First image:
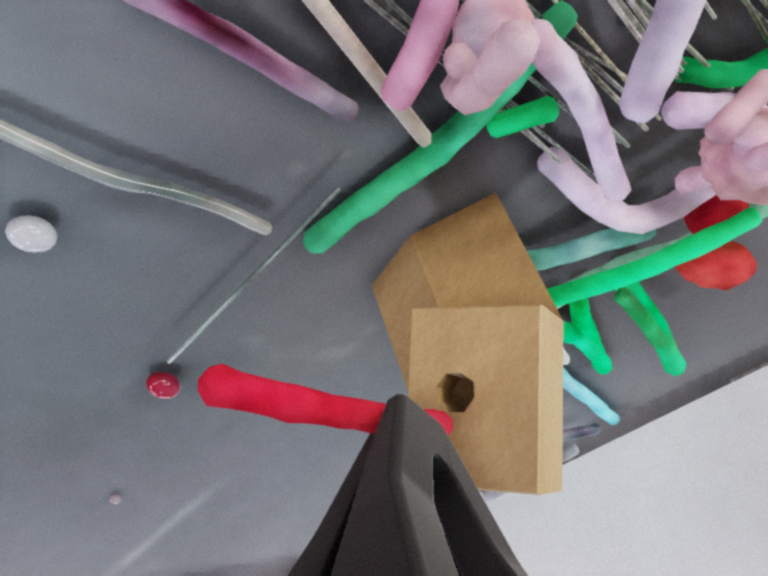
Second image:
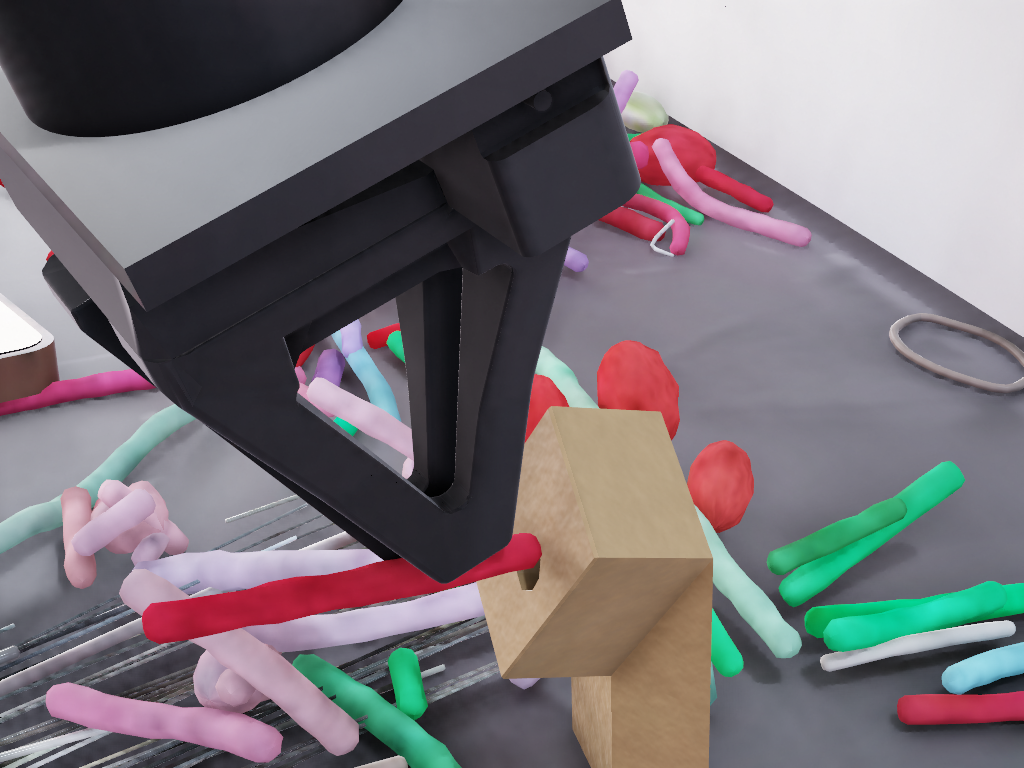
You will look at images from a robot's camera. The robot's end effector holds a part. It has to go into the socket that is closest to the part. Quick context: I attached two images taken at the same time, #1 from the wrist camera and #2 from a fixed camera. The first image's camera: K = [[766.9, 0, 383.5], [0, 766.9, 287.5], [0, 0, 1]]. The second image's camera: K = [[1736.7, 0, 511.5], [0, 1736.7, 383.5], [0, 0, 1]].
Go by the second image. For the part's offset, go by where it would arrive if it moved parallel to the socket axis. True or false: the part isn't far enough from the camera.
True
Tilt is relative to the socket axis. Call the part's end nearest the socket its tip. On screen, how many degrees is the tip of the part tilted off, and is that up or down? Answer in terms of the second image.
9.9°, up
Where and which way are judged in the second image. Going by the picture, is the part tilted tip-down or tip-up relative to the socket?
tip-up
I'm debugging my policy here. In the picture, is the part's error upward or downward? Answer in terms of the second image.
Upward
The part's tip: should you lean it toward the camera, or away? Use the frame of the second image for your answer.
toward
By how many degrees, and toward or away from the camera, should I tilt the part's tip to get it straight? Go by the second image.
3.7 degrees, toward the camera.
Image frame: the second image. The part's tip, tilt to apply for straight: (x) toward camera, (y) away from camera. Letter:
x
